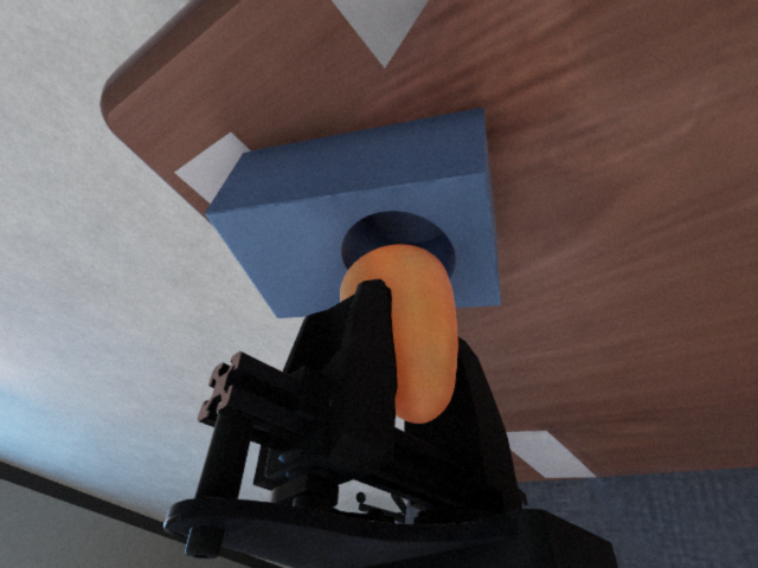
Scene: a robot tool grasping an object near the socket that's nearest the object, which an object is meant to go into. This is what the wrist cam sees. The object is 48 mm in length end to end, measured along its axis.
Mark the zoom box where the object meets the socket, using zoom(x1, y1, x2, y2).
zoom(230, 90, 540, 400)
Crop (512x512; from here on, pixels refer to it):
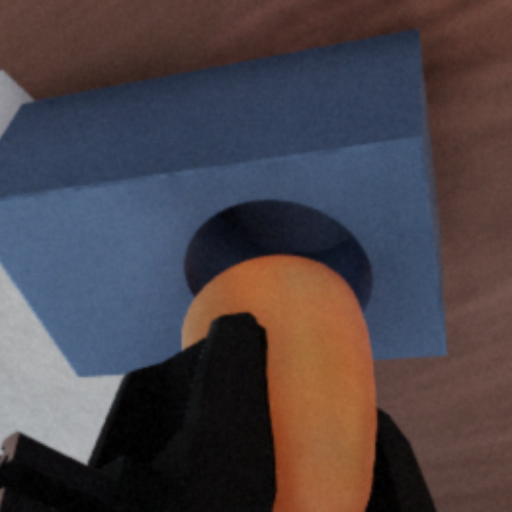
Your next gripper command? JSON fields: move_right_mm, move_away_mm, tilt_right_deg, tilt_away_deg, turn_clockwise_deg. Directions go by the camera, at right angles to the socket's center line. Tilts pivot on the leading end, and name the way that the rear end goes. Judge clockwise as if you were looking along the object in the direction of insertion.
{"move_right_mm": -0.4, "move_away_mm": -4.8, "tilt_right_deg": -14, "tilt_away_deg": 8, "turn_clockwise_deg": 0}
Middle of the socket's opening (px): [277, 277]
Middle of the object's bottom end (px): [271, 327]
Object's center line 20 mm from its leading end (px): [288, 403]
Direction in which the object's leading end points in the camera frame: [-0.12, -0.65, 0.75]
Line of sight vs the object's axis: 43 degrees
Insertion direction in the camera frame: [0.14, -0.74, 0.66]
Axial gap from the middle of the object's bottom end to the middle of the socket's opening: 9.3 mm
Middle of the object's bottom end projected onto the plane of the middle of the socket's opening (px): [277, 294]
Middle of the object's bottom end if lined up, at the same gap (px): [272, 311]
